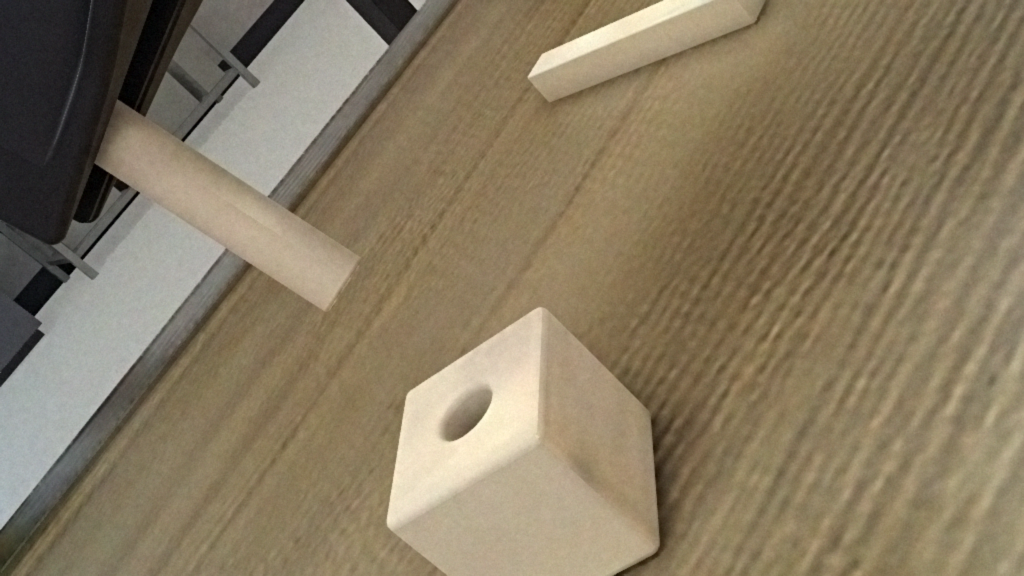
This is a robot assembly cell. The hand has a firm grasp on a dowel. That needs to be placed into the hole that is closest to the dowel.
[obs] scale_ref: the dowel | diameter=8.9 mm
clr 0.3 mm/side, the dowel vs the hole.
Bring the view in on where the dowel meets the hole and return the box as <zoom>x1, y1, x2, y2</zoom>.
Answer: <zoom>50, 6, 620, 576</zoom>
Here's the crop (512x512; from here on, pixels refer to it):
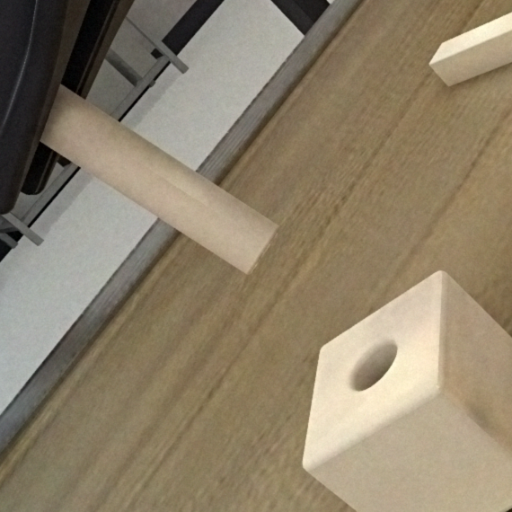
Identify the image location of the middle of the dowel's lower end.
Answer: [265, 251]
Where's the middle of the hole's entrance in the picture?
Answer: [371, 363]
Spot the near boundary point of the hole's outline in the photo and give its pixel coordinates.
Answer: [382, 373]
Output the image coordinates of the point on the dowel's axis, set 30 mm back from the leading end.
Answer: [96, 142]
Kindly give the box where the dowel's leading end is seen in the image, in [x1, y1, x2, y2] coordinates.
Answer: [249, 227, 281, 275]
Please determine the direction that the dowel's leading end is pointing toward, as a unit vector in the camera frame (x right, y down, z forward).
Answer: [0.83, 0.55, 0.09]
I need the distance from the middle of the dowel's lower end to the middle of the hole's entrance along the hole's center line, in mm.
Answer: 26.8 mm
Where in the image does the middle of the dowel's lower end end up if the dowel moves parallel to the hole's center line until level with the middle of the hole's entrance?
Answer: [380, 356]
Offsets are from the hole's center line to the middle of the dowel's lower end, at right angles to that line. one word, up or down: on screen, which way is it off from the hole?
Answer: up
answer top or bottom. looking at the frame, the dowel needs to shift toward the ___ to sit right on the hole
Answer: bottom
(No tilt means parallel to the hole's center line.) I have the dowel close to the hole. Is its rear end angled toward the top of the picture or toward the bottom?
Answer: Bottom
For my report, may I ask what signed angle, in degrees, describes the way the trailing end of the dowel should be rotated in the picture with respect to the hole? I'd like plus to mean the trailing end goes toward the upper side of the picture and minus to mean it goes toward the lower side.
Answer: +9°
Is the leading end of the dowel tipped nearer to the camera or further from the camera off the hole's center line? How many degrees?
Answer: nearer, 21 degrees
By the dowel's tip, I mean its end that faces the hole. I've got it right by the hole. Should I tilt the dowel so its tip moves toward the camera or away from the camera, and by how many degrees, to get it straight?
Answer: Tip away from the camera, 21°
